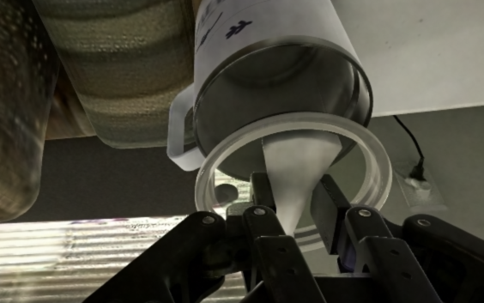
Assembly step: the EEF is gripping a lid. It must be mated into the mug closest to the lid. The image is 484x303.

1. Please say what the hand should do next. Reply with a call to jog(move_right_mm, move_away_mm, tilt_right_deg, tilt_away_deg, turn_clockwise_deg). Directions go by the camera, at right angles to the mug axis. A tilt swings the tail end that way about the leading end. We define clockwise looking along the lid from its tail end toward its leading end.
jog(1.9, -13.7, 0, 5, 0)
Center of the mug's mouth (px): (281, 127)
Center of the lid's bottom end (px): (287, 183)
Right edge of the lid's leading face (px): (378, 166)
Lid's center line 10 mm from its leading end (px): (290, 198)
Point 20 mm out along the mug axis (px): (286, 156)
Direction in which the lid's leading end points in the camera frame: [0.00, -0.75, 0.67]
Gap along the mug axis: 25 mm
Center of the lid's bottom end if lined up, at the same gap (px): (288, 164)
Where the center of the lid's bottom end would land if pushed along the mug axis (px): (281, 147)
